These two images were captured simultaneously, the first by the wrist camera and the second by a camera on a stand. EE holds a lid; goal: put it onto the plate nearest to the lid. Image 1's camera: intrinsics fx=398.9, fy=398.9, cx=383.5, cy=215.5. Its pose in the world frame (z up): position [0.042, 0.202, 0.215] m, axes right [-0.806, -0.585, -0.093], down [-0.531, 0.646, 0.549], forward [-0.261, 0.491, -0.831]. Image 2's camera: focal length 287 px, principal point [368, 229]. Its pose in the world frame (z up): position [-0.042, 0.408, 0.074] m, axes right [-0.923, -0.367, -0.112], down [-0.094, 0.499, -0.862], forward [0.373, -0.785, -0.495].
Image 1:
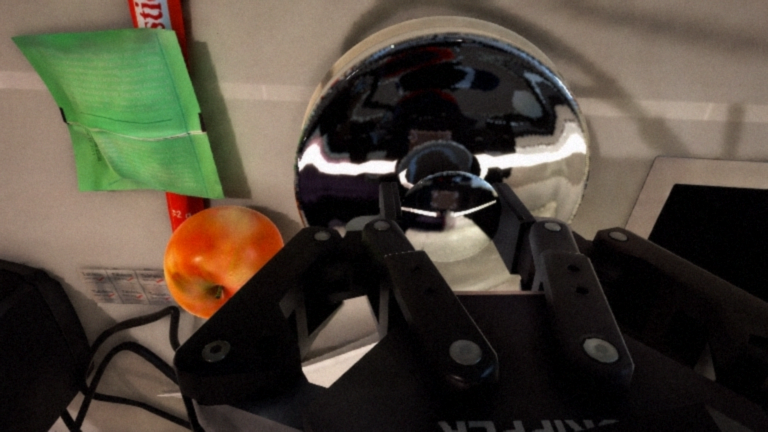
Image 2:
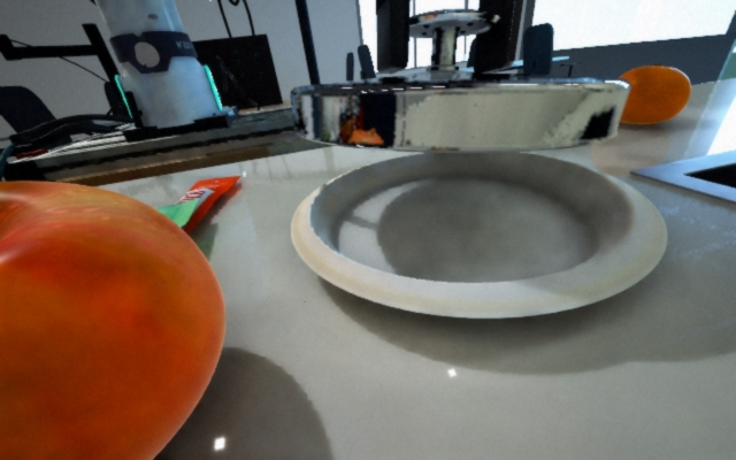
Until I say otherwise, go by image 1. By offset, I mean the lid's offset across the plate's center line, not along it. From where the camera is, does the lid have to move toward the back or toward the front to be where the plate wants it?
back

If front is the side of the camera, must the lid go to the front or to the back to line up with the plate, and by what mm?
To the back, 11.8 mm.

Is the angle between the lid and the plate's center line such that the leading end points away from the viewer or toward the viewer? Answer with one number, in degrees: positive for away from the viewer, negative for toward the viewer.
2

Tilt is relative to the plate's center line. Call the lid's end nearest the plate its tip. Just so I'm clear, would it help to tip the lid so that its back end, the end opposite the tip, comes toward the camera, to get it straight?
No

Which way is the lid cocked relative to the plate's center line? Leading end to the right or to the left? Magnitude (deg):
6° left

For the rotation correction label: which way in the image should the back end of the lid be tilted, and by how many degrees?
Left, 6°
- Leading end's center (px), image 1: [436, 176]
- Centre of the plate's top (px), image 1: [437, 171]
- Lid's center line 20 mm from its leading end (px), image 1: [442, 196]
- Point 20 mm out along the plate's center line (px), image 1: [437, 189]
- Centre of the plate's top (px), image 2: [451, 192]
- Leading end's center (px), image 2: [437, 127]
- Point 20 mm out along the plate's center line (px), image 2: [453, 150]
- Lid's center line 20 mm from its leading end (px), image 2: [441, 79]
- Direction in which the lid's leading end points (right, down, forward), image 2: [0.02, 0.90, 0.44]
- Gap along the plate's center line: 28.4 mm
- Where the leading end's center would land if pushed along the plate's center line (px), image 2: [437, 185]
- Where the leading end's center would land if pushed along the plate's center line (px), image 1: [435, 151]
